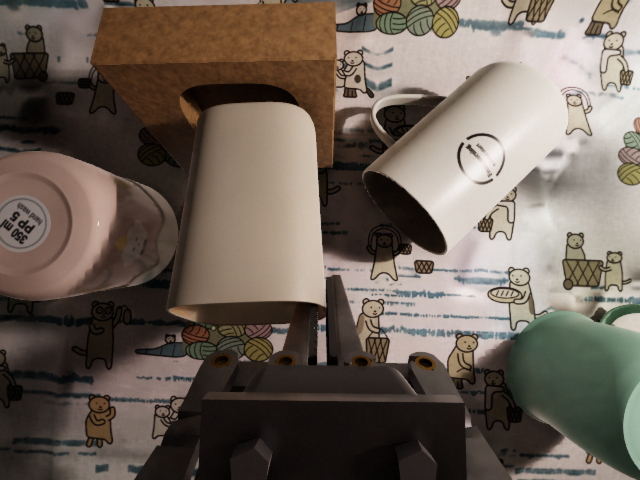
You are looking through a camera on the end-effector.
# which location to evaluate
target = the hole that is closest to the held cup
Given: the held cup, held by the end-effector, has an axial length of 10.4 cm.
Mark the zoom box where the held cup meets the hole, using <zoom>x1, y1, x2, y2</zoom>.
<zoom>100, 0, 450, 350</zoom>
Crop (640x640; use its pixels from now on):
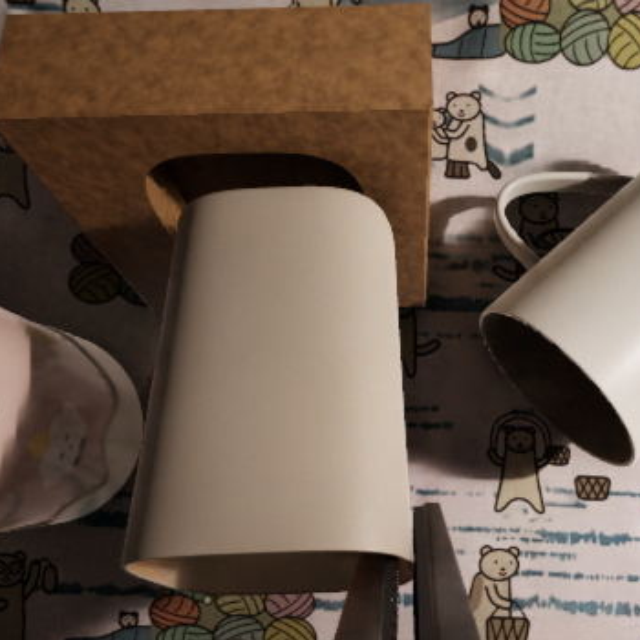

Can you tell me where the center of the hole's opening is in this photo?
(268, 229)

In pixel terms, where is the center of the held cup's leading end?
(295, 259)

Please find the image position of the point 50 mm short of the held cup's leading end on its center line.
(290, 394)

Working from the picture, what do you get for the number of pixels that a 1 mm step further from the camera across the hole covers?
1.8

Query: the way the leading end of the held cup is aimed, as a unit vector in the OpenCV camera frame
[-0.04, -0.93, 0.37]

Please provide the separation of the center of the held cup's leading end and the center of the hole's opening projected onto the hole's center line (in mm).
10.9 mm

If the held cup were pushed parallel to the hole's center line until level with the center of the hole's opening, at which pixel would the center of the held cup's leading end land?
(297, 231)

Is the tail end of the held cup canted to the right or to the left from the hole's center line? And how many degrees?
0°

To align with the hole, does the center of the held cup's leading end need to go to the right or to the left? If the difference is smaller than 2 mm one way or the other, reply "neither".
Left

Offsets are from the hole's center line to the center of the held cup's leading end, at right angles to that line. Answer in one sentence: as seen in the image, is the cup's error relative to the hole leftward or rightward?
Its error is rightward.

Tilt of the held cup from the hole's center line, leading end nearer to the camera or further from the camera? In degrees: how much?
Further, 5°
